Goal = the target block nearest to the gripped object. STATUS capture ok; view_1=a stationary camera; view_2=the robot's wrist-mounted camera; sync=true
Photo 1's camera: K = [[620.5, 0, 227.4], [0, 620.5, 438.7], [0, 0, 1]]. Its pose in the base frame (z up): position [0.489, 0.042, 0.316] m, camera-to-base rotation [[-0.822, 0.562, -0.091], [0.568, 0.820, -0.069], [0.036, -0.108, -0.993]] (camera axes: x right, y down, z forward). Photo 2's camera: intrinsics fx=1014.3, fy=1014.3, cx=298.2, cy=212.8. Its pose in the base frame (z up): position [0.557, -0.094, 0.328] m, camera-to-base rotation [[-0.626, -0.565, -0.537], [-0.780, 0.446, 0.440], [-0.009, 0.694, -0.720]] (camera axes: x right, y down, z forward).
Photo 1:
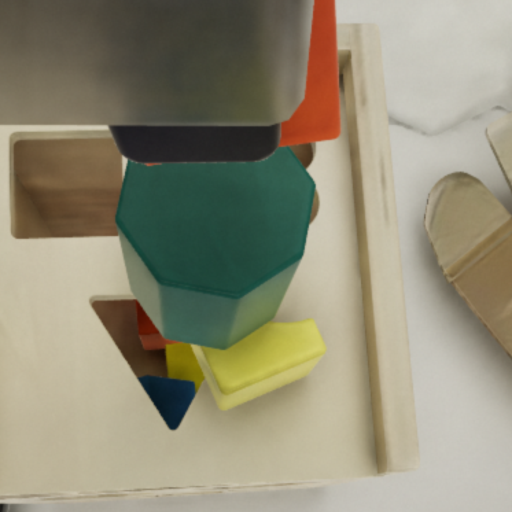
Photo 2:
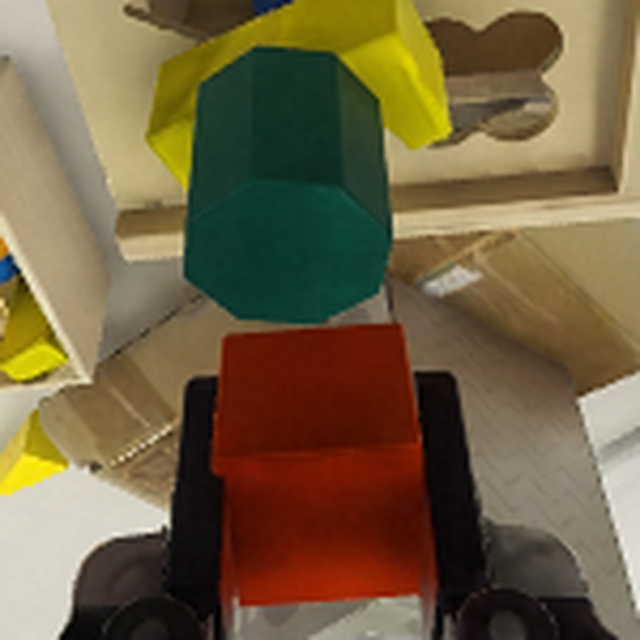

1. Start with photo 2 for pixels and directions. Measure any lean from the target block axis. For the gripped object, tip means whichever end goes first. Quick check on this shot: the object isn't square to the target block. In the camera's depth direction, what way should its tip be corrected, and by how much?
Toward the camera, 14°
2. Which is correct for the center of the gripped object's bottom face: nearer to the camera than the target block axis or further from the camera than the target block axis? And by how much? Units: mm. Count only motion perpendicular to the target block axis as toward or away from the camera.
Further, 2.3 mm
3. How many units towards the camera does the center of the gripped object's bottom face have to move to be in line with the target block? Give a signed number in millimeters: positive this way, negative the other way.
2.3
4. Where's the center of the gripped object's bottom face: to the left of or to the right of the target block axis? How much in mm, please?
Right, 6.0 mm
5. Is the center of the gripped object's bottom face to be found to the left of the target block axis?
No
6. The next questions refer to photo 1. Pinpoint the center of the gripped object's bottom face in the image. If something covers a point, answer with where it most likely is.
x=237, y=69
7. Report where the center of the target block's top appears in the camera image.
x=216, y=199
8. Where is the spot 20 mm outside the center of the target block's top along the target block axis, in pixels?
x=218, y=139
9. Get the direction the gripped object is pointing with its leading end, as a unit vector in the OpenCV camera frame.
[0.20, 0.14, 0.97]
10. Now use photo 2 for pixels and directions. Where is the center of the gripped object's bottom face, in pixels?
x=319, y=398
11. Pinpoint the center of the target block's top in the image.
x=286, y=259
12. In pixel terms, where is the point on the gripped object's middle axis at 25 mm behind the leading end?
x=324, y=513
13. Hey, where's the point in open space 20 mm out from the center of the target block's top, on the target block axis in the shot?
x=284, y=345
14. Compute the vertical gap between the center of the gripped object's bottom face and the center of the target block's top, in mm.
29.1 mm
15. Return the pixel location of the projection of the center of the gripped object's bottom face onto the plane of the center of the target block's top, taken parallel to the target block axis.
x=318, y=268
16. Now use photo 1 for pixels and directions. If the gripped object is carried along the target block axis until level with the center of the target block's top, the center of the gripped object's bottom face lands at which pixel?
x=230, y=172
